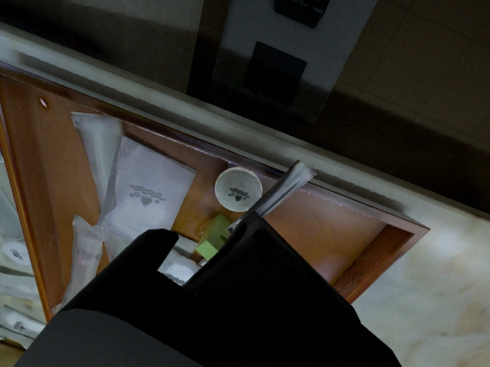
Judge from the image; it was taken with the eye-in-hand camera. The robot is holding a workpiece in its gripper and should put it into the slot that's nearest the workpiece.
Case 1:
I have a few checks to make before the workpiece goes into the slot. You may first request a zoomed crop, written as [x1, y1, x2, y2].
[170, 180, 280, 290]
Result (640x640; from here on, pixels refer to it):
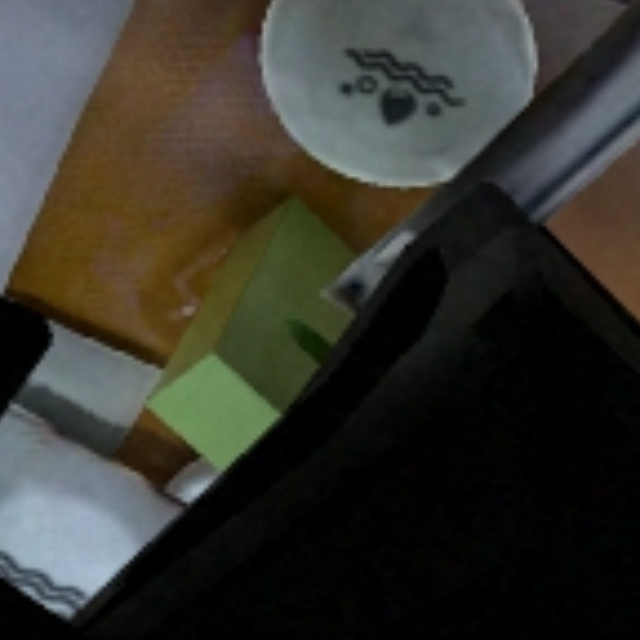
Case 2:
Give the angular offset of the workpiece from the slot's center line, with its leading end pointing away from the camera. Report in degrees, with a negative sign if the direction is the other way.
2
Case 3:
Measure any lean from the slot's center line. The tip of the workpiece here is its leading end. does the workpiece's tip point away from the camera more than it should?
yes
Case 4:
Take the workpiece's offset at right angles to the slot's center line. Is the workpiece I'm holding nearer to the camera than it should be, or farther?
It's nearer than it should be.
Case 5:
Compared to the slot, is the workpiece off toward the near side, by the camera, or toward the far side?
Toward the near side, 5.2 mm.
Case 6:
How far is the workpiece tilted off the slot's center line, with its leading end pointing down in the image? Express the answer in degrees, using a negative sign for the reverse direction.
6
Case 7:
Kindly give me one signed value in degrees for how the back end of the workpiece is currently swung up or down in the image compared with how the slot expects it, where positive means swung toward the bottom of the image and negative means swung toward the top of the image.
-6°
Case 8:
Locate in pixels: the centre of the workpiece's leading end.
[364, 326]
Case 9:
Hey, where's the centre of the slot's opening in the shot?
[320, 350]
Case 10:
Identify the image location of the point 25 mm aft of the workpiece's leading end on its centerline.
[479, 220]
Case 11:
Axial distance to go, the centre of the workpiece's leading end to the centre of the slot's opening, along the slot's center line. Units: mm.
12.2 mm
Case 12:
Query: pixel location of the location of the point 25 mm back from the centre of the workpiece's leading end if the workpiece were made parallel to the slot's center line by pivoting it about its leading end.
[494, 233]
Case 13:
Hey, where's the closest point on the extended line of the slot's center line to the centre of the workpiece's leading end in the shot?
[377, 310]
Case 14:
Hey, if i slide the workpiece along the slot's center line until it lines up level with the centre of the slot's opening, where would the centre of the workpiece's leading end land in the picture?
[306, 367]
